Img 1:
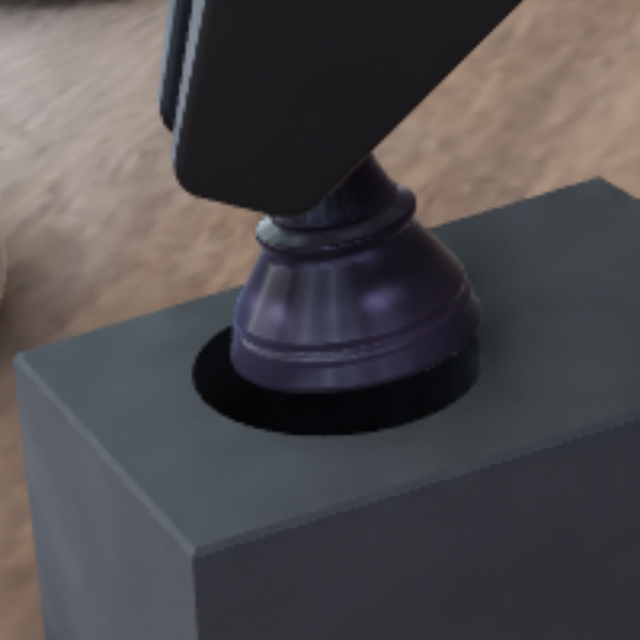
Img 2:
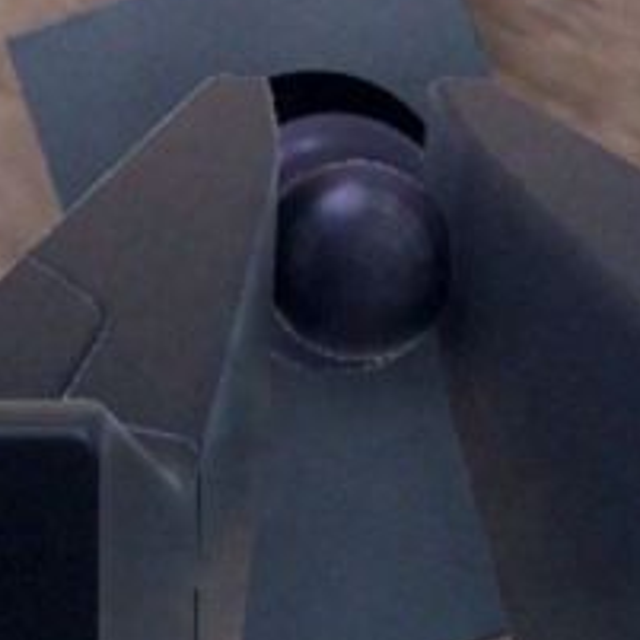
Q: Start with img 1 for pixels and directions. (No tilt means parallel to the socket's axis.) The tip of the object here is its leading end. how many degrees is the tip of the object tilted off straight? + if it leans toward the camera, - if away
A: +3°
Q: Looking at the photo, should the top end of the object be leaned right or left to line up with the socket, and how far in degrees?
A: Right, 7°
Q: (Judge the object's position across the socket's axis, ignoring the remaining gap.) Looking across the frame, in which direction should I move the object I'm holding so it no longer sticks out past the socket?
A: To the left.
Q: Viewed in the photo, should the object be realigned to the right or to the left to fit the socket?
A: Left
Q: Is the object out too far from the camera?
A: Yes
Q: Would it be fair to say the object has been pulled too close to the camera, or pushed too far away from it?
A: pushed
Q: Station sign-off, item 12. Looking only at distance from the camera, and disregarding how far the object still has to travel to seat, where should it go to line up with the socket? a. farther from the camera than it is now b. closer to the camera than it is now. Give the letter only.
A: b
